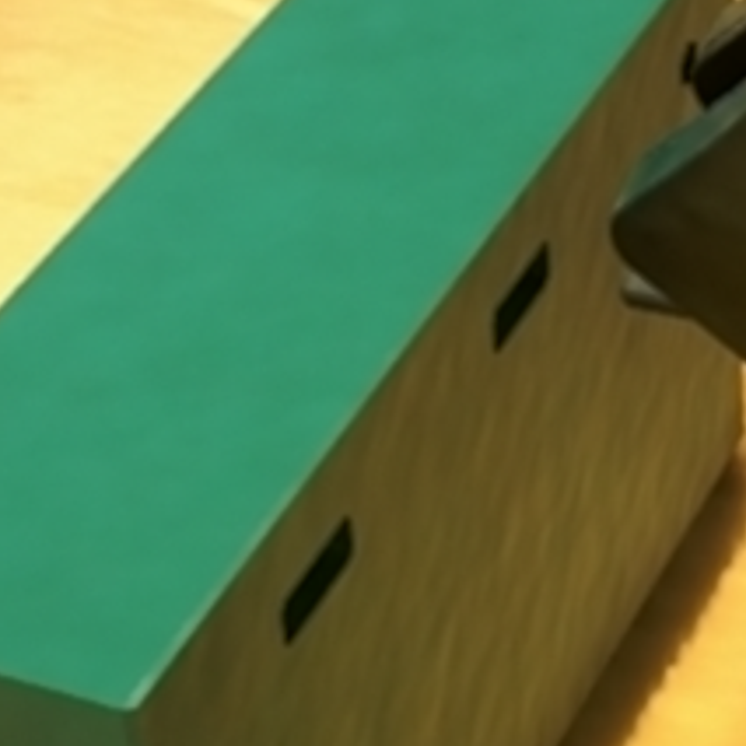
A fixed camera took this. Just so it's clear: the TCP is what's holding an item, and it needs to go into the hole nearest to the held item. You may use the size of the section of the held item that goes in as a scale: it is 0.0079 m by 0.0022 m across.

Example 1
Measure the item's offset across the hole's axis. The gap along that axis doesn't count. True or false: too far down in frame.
False

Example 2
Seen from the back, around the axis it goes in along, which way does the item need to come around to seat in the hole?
Clockwise

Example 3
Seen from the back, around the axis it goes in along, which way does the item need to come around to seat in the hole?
Clockwise

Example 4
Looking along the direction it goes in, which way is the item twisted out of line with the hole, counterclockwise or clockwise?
It's twisted 22.5° counterclockwise out of line.
